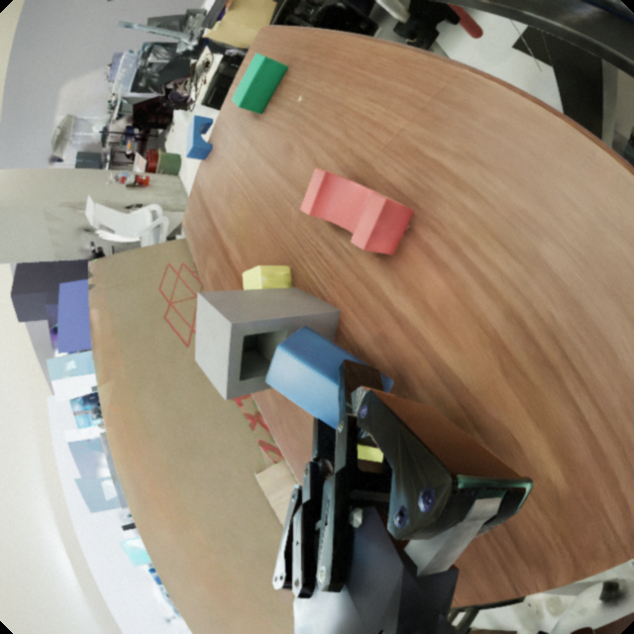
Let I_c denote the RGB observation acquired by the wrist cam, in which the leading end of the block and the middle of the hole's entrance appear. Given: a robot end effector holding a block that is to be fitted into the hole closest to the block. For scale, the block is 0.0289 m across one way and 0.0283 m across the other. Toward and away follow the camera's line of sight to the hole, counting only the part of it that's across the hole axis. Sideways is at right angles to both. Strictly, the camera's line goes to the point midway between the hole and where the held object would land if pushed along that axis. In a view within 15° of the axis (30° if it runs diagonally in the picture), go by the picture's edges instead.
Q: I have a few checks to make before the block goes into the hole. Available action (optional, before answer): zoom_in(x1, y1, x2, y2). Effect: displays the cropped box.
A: zoom_in(180, 300, 340, 460)
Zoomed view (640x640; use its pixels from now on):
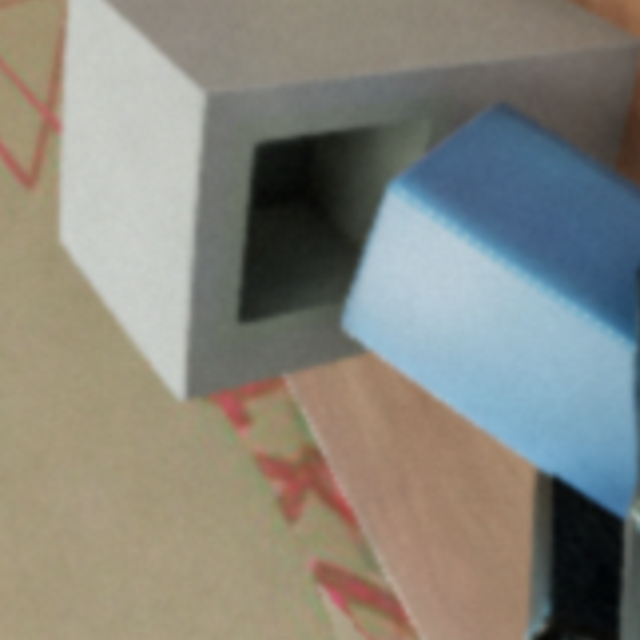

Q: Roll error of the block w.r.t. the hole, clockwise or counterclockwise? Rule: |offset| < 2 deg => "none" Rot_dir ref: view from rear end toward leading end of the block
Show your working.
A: Across its leading end, its midline runs from (392, 278) to (446, 133)
Matched to the hole, that would run from (388, 282) to (451, 130)
So it's rolled about 5° counterclockwise
Final answer: counterclockwise

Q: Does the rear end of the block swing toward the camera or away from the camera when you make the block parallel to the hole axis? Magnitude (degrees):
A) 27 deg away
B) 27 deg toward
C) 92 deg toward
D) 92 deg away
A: B
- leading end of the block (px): (418, 210)
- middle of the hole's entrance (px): (334, 220)
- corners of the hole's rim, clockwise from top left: (254, 142), (432, 116), (404, 285), (237, 325)
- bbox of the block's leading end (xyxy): [335, 94, 500, 327]
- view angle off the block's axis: 74 deg
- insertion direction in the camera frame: [-0.65, -0.38, 0.66]
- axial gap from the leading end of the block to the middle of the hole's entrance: 11.3 mm
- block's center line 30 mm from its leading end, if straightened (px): (558, 319)
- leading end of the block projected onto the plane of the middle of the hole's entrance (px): (373, 174)
